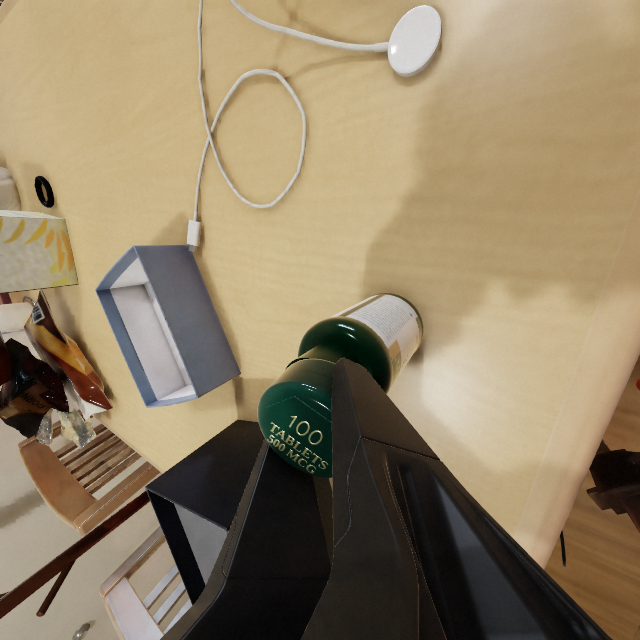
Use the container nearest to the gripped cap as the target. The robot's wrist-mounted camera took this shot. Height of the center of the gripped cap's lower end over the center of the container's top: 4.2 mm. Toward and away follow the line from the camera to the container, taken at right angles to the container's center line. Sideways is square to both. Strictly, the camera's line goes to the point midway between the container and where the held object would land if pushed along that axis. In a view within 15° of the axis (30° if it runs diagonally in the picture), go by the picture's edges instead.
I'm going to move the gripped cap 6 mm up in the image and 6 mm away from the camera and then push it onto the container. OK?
No. Swing the gripped cap's rear end 11 deg up in the image, pivoting on its leading end. Then make that move, and push it straight on.

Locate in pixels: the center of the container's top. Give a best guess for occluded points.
(311, 392)

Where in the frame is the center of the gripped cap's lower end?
(324, 402)

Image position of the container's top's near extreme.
(332, 372)

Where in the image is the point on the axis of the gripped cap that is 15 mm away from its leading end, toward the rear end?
(308, 429)

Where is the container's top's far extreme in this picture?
(293, 409)

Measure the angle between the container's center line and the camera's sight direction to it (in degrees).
45 deg

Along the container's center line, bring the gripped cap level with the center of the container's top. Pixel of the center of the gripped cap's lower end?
(329, 396)
